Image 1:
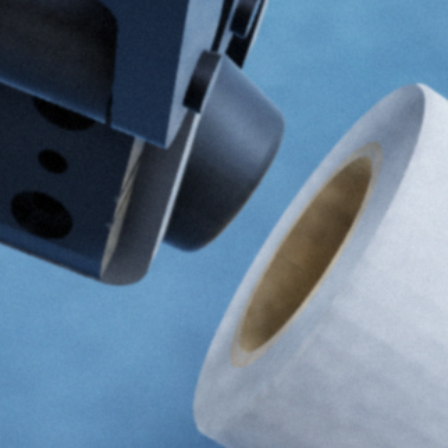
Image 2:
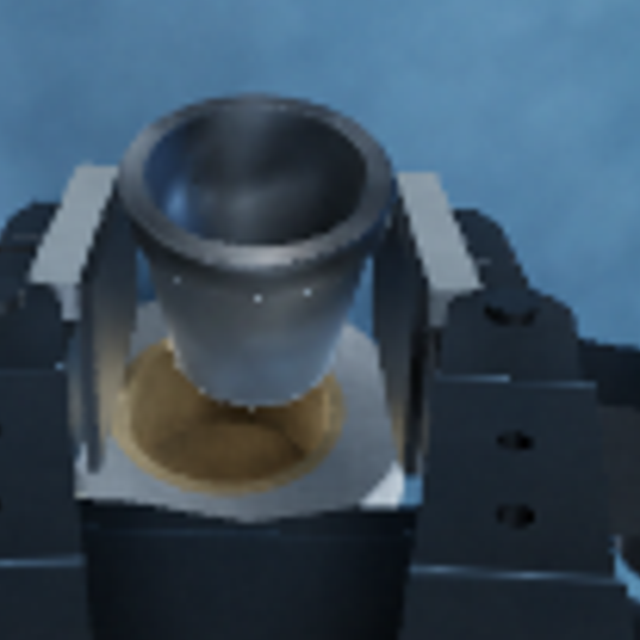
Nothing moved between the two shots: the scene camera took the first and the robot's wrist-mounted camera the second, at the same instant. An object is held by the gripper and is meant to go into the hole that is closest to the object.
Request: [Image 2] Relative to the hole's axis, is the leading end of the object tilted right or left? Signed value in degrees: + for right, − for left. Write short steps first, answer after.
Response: Leading end at (254,352)
30 mm back along its center line: (257,178)
If it were straight, that would be at (257,171)
The difference has a component of 0.5 px left
At about 8.63 px/mm, that's 0.5 / 8.63 = 0.1 mm
Its tail end leans asin(0.1 / 30) = 0° that way
Answer: 0
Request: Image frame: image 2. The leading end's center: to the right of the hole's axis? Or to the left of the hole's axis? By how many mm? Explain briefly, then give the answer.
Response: Leading end at (254,352), hole at (226,406)
Gap along the axis ≈ 10.6 mm
Pushed straight in, it lands at (253,406)
Its miss has a component of 26.7 px right
Scale that way ≈ 7.39 px/mm
Offset = 26.7 / 7.39 = 3.6 mm
Answer: 3.6 mm right
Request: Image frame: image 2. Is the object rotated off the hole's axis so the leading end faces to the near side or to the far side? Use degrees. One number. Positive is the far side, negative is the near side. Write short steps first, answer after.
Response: If it were straight, the object would be seen about 45° from end-on
It's seen about 43° from end-on
Its tail end leans 45 - 43 = 2° to the near side, so its leading end points to the far side
Answer: 2
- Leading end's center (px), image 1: (239,186)
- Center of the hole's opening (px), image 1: (304,253)
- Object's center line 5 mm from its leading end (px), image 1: (205,163)
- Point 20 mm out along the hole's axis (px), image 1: (163,163)
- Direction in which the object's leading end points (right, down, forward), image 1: [0.78, 0.53, 0.33]
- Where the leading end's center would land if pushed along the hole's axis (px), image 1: (311,233)
